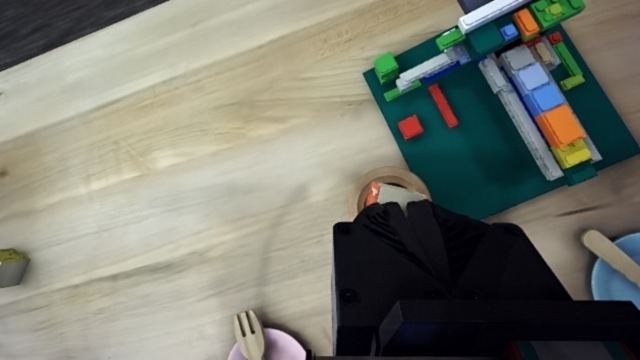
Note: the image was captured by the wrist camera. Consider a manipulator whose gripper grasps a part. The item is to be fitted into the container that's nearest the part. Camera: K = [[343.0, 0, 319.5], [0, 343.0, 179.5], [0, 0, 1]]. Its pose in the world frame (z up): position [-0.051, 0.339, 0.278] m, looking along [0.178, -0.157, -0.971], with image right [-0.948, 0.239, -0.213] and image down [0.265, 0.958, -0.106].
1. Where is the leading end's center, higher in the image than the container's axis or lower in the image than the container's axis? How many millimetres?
0.0 mm

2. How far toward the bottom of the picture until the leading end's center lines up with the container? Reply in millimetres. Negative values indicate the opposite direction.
0.0

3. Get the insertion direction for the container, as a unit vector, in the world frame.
[0.00, 0.00, -1.00]

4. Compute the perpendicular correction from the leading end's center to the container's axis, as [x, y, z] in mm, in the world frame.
[-0.1, 0.0, 0.0]

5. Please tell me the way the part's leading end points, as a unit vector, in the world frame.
[0.16, -0.24, -0.96]
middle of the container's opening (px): x=389, y=207
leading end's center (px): x=388, y=206
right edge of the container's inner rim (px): x=422, y=206
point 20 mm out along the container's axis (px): x=388, y=206
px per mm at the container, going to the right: 1.5
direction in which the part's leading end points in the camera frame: [-0.01, -0.09, 1.00]

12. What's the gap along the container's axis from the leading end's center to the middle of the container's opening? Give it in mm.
Can't tell exactly from nearly end-on: about 1 to 26 mm. A side view would settle it.
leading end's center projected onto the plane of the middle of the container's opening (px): x=389, y=207
